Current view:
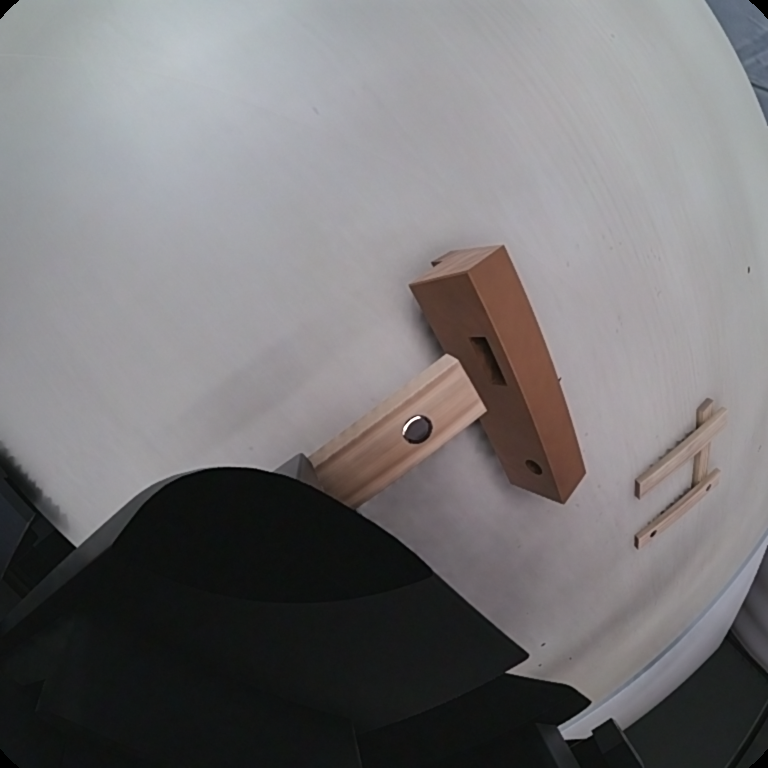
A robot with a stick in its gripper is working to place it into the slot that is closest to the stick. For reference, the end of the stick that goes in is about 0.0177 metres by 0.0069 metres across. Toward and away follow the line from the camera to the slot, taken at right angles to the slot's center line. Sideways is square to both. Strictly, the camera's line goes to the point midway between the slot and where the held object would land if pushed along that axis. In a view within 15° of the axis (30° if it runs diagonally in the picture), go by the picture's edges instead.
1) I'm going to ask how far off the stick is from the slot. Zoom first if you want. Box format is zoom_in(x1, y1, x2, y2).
zoom_in(280, 220, 700, 640)
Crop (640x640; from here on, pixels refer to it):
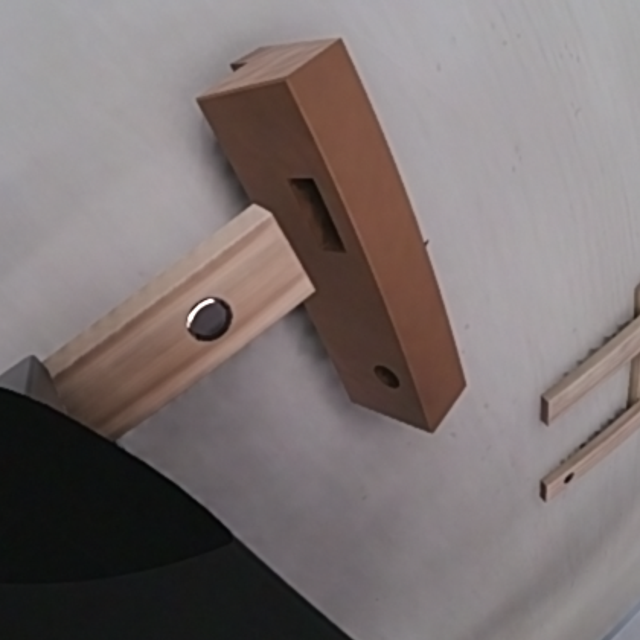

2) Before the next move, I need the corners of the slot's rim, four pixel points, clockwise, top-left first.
x=285, y=178, x=312, y=178, x=347, y=253, x=320, y=249

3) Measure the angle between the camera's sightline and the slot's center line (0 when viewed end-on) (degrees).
56

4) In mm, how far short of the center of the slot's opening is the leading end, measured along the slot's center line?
19 mm

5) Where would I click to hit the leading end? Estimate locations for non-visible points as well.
x=285, y=247

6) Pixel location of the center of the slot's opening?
x=317, y=216

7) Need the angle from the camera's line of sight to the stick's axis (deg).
77

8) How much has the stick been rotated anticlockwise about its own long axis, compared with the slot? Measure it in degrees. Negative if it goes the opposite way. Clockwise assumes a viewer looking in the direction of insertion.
-2

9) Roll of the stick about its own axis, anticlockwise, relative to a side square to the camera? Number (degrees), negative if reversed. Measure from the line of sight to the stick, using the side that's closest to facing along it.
-31

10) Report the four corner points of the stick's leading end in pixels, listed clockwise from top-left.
x=253, y=202, x=271, y=212, x=316, y=290, x=297, y=277

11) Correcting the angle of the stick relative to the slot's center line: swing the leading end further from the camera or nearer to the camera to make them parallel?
Further

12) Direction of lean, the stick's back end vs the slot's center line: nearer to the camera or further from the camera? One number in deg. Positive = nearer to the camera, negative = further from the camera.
-16

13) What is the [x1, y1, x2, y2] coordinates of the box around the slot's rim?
[285, 178, 347, 253]

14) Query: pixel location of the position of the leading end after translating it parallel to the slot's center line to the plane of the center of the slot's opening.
x=349, y=185

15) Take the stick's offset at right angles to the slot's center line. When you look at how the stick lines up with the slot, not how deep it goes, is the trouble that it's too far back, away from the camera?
No

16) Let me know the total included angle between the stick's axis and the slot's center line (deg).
17
